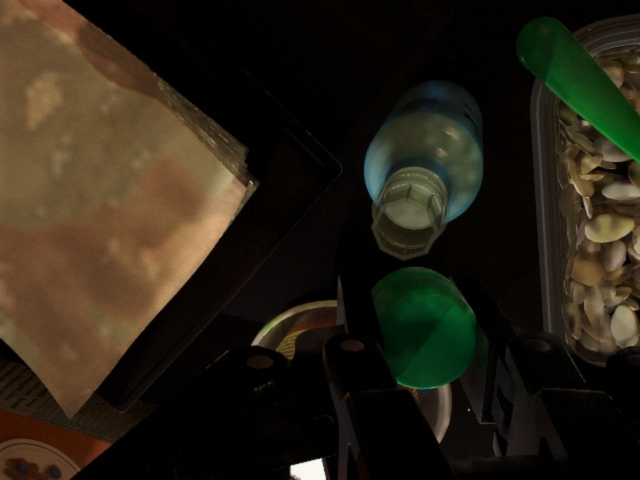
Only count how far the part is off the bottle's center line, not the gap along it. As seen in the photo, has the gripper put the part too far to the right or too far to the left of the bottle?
It has put it too far to the right.
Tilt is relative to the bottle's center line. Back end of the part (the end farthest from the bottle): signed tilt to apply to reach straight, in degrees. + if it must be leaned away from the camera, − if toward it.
11°
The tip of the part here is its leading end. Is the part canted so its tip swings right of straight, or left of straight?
Left
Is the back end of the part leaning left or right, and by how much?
Right, 13°
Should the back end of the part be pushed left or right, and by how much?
Left, 13°
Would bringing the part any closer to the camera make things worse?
No
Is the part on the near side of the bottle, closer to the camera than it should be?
No
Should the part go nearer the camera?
Yes
